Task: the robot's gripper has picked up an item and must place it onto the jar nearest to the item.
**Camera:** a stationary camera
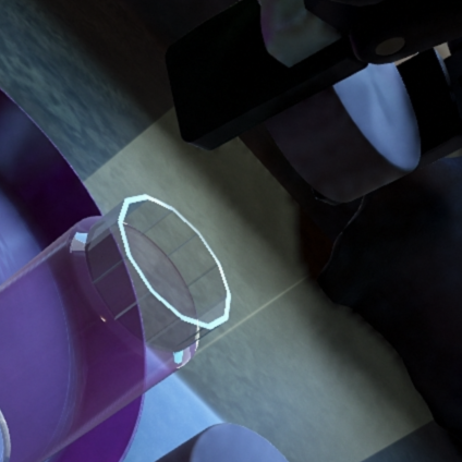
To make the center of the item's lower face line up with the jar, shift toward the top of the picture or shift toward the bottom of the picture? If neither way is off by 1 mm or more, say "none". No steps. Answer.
down

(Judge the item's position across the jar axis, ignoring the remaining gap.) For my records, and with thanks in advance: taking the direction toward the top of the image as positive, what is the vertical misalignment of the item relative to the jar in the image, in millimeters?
+9.4 mm

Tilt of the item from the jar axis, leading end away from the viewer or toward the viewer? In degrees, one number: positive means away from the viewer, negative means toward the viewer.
7

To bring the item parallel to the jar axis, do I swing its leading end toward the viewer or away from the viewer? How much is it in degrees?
toward, 7°

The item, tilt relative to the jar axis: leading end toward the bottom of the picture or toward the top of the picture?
up

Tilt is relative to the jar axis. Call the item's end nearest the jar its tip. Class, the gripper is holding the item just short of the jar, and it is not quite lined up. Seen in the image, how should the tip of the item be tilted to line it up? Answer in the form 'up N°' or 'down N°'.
down 9°

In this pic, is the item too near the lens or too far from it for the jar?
Too near

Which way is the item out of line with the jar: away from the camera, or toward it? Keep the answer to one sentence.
It is out of line toward the camera.

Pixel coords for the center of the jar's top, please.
(177, 260)

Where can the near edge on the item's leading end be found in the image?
(267, 130)

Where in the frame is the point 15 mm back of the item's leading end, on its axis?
(366, 73)

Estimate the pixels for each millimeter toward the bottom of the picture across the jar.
4.3

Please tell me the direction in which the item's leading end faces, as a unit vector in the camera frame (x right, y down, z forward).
[-0.80, 0.40, 0.46]

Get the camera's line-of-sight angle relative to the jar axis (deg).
62°

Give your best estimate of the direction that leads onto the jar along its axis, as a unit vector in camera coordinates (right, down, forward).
[-0.75, 0.55, 0.36]

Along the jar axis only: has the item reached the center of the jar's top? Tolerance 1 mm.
no

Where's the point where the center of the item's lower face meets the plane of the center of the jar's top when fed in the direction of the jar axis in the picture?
(141, 235)

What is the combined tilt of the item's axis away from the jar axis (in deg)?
11°
